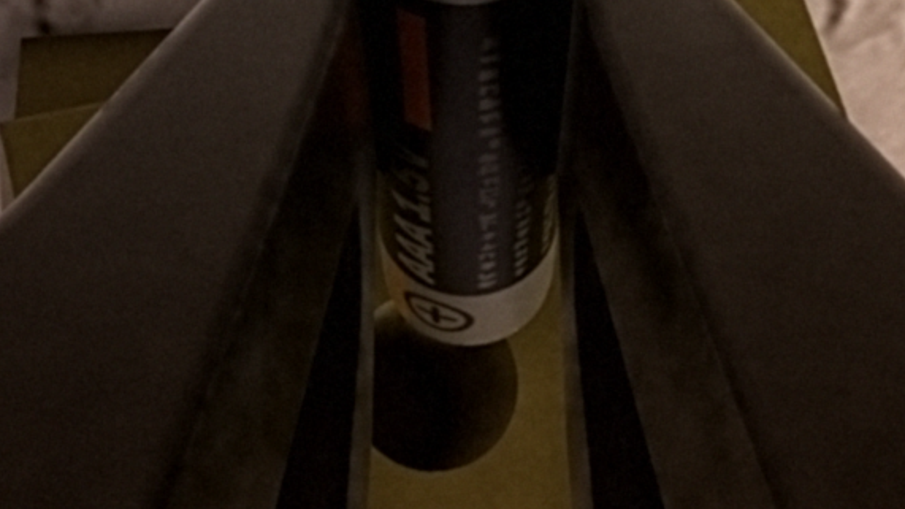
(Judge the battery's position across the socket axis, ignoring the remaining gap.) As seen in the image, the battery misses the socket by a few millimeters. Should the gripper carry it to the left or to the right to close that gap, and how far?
To the right, 3.1 mm
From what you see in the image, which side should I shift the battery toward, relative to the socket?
The right
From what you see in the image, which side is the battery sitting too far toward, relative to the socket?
The left
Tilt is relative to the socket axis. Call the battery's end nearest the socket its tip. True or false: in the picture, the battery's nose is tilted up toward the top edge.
False
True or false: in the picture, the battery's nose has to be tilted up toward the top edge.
True
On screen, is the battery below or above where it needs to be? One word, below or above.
above
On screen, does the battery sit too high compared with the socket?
Yes
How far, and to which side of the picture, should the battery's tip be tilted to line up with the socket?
14.6° to the left
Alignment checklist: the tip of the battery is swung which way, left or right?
right
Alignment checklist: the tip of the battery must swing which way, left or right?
left
